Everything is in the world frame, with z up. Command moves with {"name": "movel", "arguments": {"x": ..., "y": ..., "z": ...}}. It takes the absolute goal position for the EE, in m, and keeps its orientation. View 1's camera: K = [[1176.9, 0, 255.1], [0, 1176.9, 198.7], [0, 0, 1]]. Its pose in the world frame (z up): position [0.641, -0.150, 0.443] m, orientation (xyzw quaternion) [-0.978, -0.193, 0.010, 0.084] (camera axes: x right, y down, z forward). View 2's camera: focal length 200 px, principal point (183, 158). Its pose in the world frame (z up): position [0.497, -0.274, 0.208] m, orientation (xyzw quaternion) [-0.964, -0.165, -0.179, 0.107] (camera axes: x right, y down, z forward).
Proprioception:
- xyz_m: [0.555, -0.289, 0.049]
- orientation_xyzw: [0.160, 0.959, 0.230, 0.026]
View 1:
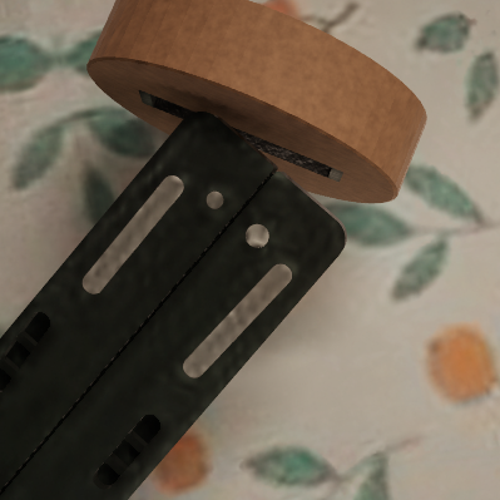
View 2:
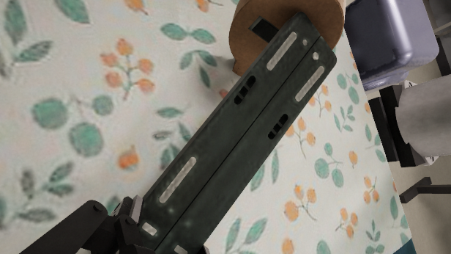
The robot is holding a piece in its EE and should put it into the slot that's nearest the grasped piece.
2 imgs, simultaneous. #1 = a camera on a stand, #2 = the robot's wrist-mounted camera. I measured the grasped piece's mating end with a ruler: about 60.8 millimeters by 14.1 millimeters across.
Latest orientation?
[0.160, 0.959, 0.230, 0.026]
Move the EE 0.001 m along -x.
{"name": "movel", "arguments": {"x": 0.554, "y": -0.289, "z": 0.049}}
